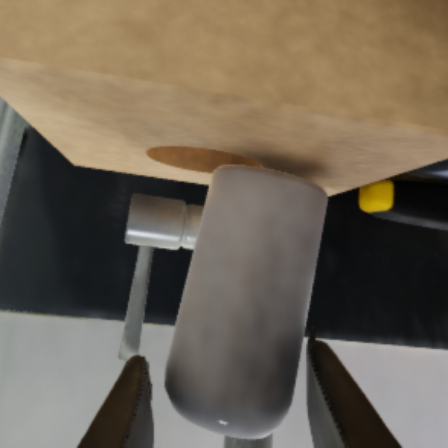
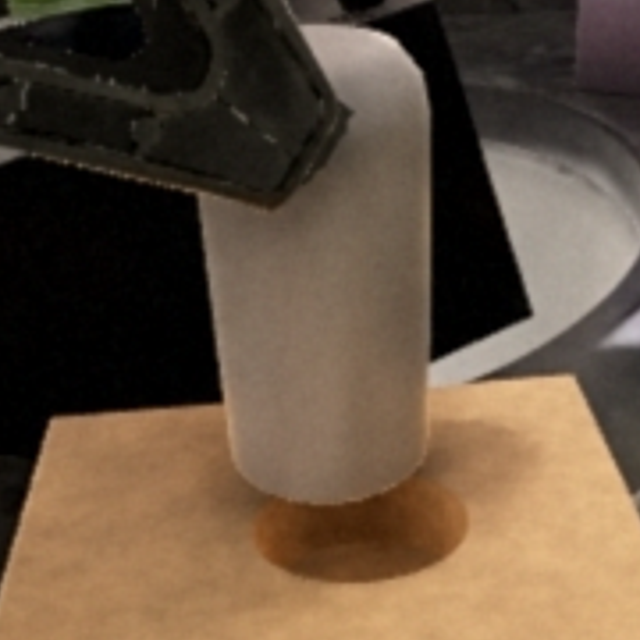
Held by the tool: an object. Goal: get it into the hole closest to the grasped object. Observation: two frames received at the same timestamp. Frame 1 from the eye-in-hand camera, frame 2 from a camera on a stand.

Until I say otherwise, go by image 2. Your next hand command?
Swing the object's back end 6° farther from the camera, pivoting on its leading end. Shift the object 3.6 mm right and 16.7 mm closer to the camera. Then slide it straight in.
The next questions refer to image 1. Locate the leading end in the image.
(270, 180)
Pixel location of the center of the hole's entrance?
(204, 161)
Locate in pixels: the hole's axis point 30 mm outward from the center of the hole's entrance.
(187, 284)
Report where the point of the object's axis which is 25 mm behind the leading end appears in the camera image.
(248, 282)
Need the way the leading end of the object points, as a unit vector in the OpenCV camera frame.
[0.24, -0.94, 0.24]
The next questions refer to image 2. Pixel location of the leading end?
(330, 451)
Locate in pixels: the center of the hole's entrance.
(360, 523)
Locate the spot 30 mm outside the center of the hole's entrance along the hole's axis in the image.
(347, 310)
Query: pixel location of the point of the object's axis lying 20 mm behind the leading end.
(322, 324)
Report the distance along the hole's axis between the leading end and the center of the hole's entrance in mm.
2.7 mm
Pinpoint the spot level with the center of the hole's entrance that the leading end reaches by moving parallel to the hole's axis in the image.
(331, 468)
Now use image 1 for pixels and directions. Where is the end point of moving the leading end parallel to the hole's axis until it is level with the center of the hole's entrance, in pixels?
(271, 169)
